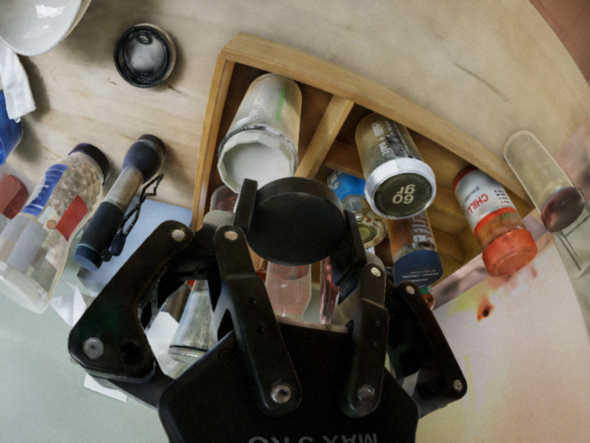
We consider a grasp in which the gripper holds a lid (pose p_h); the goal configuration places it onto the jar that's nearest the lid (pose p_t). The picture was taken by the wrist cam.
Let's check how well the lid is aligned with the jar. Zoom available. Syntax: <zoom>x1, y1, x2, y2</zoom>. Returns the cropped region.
<zoom>130, 80, 370, 320</zoom>
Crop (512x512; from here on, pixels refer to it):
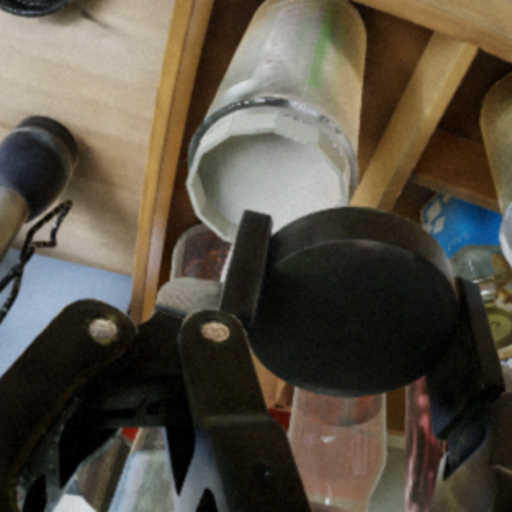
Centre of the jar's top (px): (266, 196)
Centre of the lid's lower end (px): (351, 294)
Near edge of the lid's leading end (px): (369, 206)
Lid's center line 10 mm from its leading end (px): (352, 322)
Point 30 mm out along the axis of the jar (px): (246, 278)
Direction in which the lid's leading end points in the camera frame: [-0.02, -0.67, 0.75]
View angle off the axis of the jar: 41°
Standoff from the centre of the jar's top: 27.0 mm
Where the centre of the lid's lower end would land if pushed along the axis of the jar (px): (356, 219)
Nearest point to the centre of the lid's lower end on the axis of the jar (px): (249, 269)
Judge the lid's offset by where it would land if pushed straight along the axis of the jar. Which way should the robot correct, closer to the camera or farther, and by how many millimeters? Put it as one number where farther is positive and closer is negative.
-3.6 mm
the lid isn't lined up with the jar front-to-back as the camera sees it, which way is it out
back, away from the camera
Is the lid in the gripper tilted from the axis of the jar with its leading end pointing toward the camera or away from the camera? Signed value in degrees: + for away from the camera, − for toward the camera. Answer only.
+8
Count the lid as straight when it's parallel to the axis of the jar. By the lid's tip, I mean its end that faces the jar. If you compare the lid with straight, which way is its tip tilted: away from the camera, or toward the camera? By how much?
Away from the camera, 8 degrees
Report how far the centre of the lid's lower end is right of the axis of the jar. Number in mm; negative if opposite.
+25.0
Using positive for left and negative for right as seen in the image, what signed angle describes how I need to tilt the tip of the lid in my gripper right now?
-3°
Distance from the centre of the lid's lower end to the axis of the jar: 25.3 mm
